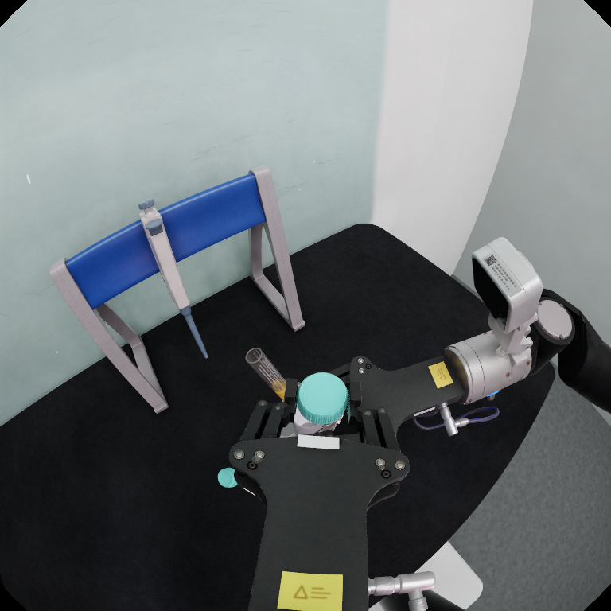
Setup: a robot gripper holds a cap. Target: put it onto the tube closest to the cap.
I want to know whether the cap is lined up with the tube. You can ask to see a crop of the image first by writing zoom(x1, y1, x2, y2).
zoom(250, 330, 370, 450)
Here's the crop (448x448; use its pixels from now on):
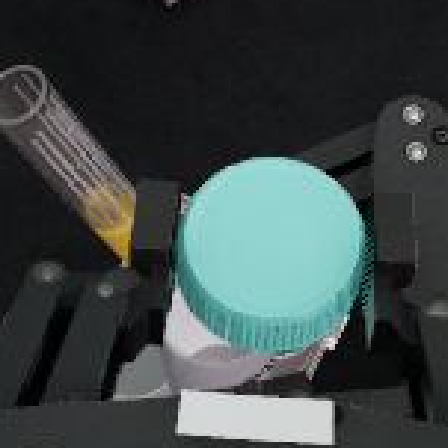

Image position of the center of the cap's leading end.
(269, 265)

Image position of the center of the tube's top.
(217, 303)

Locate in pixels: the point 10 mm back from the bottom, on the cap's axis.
(271, 244)

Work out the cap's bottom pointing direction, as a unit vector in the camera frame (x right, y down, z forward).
[0.00, 0.66, 0.75]

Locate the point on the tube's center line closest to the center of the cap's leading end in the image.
(216, 259)

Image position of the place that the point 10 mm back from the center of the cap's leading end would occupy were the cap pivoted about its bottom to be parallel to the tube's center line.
(271, 247)

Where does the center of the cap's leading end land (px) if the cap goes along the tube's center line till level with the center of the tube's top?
(263, 308)

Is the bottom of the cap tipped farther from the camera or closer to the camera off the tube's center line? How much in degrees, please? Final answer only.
Closer, 3°
